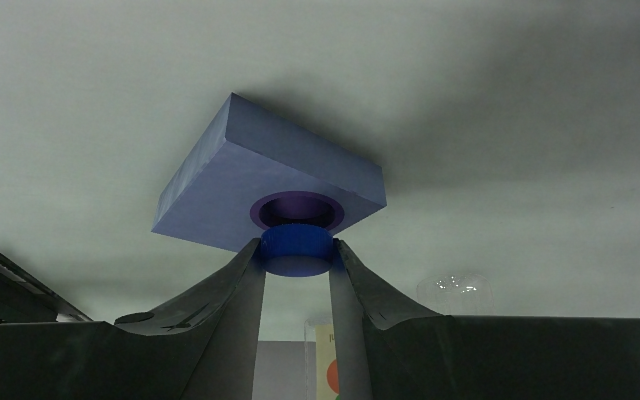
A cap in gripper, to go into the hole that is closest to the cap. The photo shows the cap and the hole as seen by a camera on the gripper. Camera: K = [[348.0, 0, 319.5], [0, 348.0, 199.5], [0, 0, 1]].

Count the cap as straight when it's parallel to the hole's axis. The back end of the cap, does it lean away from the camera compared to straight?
Yes
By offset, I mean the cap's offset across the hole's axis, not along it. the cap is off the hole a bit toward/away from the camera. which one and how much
away, 2.4 mm
